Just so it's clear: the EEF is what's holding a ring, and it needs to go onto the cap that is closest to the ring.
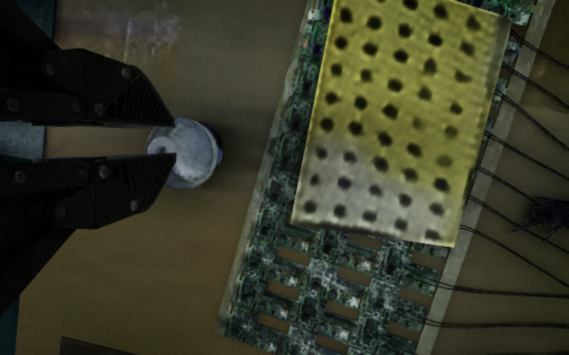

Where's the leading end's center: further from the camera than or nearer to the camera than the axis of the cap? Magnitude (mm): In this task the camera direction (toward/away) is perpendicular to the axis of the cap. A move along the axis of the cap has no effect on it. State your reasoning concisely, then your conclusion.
Leading end at (165, 152), cap at (177, 154)
Gap along the axis ≈ 31.5 mm
Pushed straight on, it lands at (189, 152)
Its miss has a component of 11.3 px nearer to the camera
Scale that way ≈ 1.49 px/mm
Offset = 11.3 / 1.49 = 7.6 mm
Final answer: nearer, 7.6 mm

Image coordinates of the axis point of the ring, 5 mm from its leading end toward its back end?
(161, 151)

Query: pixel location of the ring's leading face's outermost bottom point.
(164, 166)

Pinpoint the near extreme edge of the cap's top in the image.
(212, 154)

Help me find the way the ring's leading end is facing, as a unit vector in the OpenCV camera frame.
[0.05, 0.03, 1.00]

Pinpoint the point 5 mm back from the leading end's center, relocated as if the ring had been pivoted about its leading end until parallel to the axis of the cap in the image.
(160, 151)
